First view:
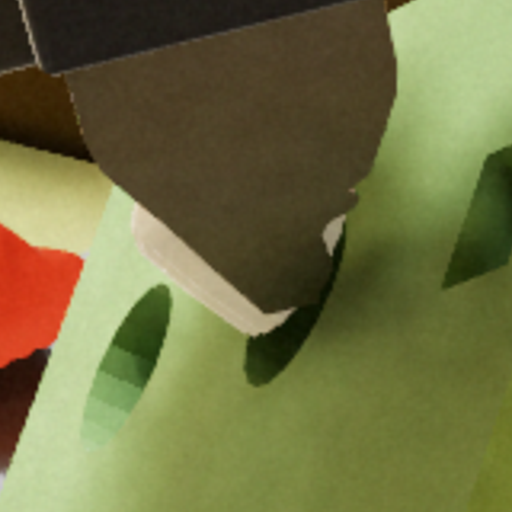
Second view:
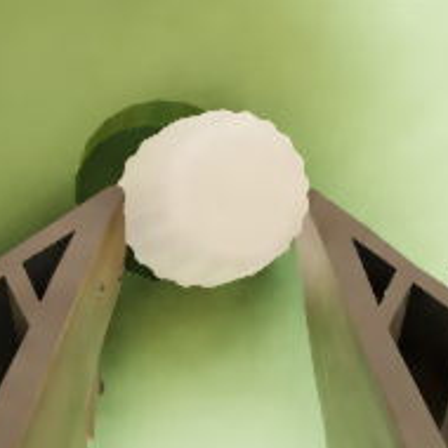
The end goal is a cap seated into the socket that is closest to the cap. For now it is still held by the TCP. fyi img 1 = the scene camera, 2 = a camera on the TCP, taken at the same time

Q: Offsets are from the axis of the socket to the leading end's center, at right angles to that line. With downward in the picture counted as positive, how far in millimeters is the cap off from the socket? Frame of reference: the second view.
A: +1.6 mm

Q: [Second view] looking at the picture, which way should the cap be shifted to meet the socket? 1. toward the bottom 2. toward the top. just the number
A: 2

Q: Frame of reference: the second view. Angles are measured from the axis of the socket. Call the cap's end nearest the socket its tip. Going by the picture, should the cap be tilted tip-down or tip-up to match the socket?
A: tip-down

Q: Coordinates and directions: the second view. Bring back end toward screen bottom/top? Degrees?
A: Toward screen top, 6.5°

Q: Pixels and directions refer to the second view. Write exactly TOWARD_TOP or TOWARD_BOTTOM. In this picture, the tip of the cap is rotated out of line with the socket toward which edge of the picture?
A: TOWARD_TOP

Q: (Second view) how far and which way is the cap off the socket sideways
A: 2.5 mm right
